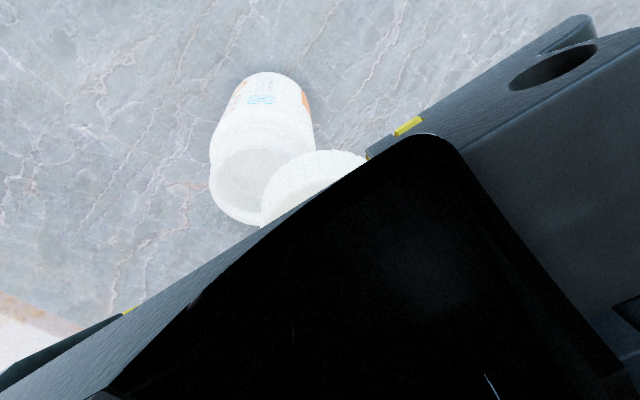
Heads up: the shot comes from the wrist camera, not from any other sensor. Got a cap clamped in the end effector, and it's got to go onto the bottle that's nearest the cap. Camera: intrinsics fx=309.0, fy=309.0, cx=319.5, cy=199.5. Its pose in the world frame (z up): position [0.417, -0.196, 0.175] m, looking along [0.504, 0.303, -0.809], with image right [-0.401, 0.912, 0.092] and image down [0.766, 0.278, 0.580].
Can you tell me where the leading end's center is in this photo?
(325, 206)

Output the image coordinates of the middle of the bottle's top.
(260, 188)

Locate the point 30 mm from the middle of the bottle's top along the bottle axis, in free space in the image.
(253, 247)

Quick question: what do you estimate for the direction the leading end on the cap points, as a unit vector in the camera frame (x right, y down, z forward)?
[-0.10, -0.58, 0.81]

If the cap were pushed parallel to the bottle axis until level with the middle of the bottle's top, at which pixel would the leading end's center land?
(321, 185)

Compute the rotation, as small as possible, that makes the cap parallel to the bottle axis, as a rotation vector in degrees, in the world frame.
[1, 0, 0]

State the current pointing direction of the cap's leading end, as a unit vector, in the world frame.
[0.00, -0.01, -1.00]

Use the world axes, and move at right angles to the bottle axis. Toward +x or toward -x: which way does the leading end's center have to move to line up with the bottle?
+x

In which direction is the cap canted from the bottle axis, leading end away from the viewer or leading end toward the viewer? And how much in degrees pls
0°

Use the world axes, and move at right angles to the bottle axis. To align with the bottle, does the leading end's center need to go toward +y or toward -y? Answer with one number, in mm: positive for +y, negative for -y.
-20.4

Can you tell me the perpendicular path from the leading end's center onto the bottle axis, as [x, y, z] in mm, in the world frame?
[9.0, -20.4, 0.0]

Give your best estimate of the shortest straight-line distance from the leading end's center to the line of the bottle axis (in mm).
22.3
